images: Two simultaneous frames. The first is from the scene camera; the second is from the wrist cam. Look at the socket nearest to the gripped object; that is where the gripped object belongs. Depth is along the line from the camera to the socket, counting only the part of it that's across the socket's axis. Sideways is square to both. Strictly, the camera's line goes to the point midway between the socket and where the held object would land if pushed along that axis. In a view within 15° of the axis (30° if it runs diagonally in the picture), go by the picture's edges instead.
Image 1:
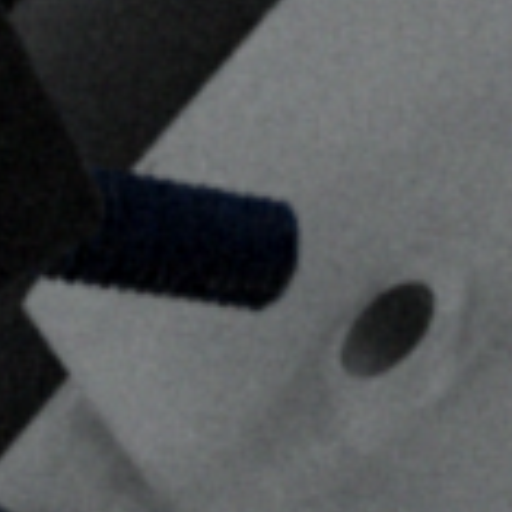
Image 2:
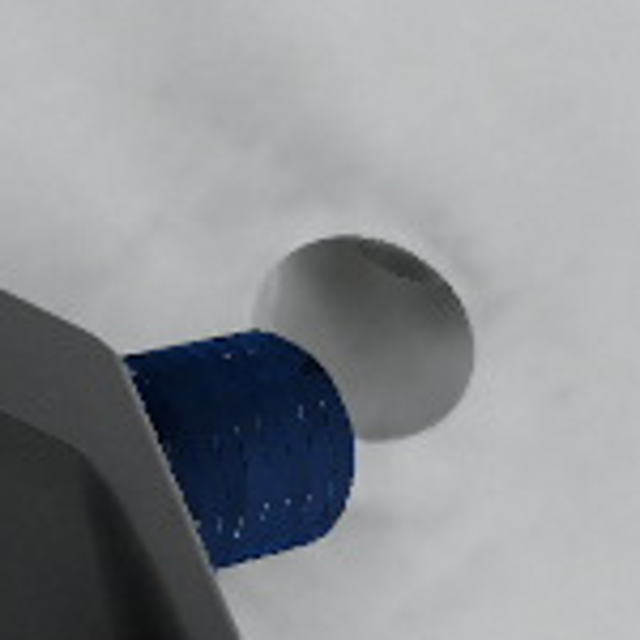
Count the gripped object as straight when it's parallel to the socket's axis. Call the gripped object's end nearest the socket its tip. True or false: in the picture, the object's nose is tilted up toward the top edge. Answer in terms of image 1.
True
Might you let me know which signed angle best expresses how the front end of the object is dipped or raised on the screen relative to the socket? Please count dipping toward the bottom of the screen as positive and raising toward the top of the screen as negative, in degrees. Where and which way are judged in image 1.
-28.4°
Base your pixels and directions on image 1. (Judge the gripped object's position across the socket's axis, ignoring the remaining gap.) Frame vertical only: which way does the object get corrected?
Toward the top
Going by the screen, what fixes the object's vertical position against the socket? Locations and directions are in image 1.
Bring it higher
